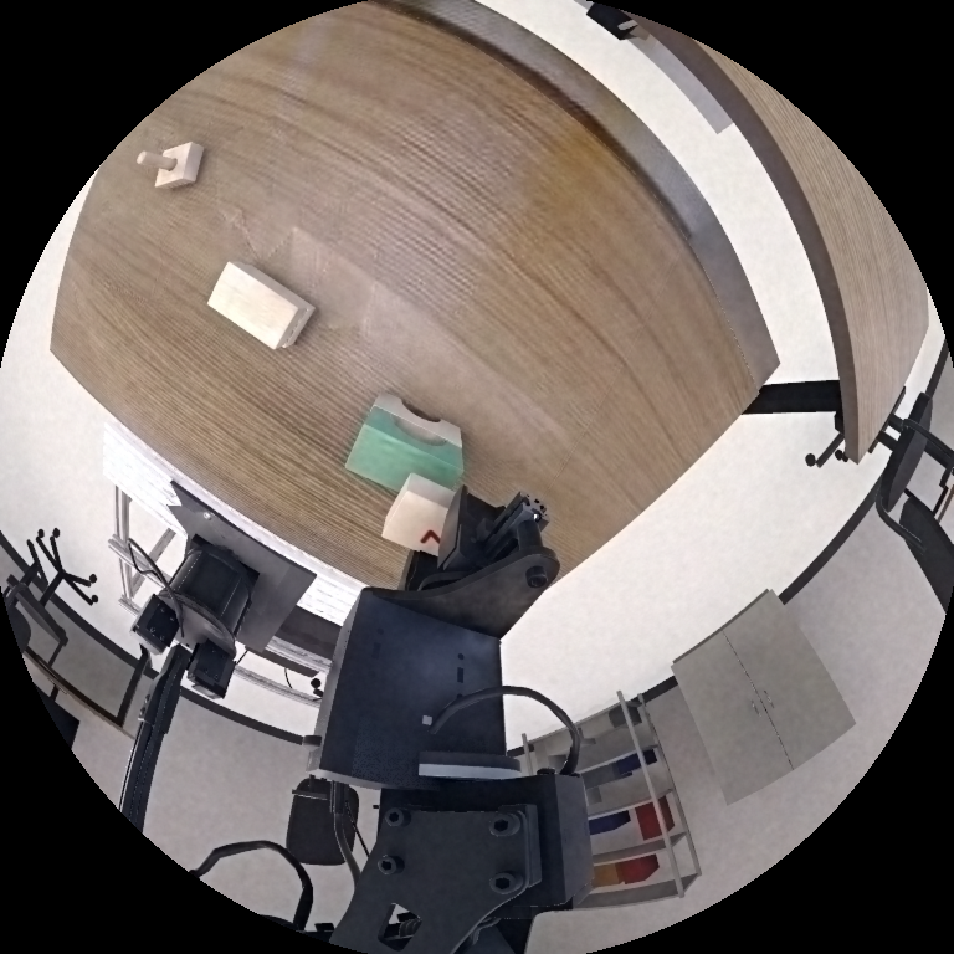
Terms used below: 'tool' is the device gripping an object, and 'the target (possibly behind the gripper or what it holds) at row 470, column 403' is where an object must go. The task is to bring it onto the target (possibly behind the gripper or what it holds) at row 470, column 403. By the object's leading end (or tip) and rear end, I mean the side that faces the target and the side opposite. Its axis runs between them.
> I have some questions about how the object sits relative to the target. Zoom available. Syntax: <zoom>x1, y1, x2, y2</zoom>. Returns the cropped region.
<zoom>210, 310, 570, 670</zoom>
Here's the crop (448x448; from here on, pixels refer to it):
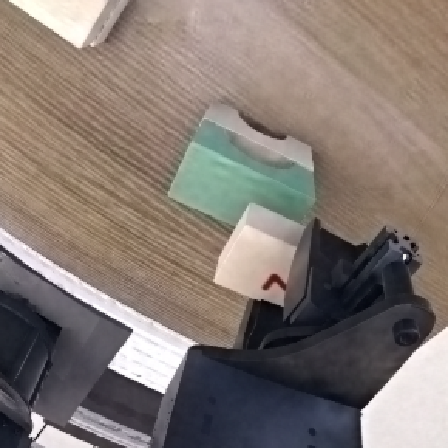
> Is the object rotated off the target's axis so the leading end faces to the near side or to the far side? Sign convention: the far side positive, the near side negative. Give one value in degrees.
-1
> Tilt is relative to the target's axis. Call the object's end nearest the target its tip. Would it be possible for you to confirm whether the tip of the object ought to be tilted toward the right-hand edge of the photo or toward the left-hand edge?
It ought to be tilted toward the left-hand edge.
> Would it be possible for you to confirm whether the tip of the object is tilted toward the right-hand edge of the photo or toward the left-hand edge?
It is tilted toward the right-hand edge.
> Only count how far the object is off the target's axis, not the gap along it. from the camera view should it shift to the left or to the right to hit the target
to the left
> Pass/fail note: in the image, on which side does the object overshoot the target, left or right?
Right
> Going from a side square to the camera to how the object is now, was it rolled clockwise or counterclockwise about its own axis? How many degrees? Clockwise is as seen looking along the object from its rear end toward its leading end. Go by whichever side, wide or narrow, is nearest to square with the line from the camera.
clockwise, 29°
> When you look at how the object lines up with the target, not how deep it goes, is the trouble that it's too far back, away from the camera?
Yes
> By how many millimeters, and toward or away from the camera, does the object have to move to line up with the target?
5.0 mm toward the camera.
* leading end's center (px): [305, 261]
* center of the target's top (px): [240, 199]
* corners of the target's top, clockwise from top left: [191, 140], [317, 200], [284, 249], [165, 197]
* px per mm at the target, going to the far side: 1.9
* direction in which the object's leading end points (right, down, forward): [-0.05, -0.54, 0.84]
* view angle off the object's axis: 40°
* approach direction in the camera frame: [-0.10, -0.53, 0.84]
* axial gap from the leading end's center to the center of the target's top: 35.7 mm
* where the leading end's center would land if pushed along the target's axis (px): [301, 211]
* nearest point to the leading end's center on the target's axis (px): [232, 248]
